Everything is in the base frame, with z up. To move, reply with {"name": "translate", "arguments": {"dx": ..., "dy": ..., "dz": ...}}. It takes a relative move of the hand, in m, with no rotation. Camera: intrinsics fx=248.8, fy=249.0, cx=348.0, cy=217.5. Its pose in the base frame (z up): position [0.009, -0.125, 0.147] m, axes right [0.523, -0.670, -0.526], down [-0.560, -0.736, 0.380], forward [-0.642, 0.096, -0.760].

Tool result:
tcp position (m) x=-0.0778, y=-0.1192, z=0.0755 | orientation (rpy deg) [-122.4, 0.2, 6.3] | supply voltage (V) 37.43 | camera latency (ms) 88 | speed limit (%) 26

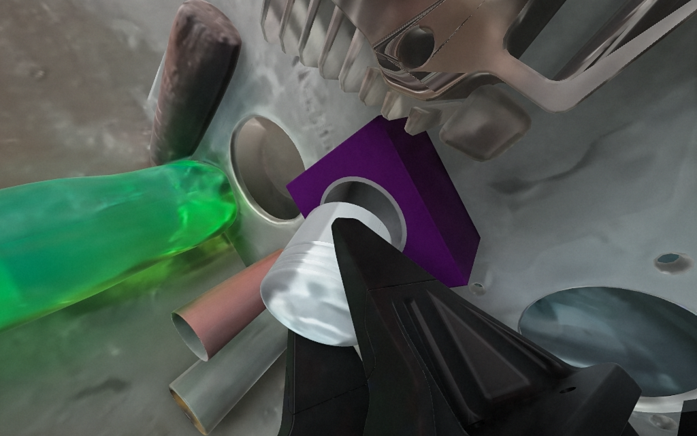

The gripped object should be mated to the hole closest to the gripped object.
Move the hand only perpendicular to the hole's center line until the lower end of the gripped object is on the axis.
{"name": "translate", "arguments": {"dx": 0.0046, "dy": 0.0015, "dz": 0.0000}}
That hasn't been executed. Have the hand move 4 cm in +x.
{"name": "translate", "arguments": {"dx": 0.0400, "dy": 0.0000, "dz": 0.0000}}
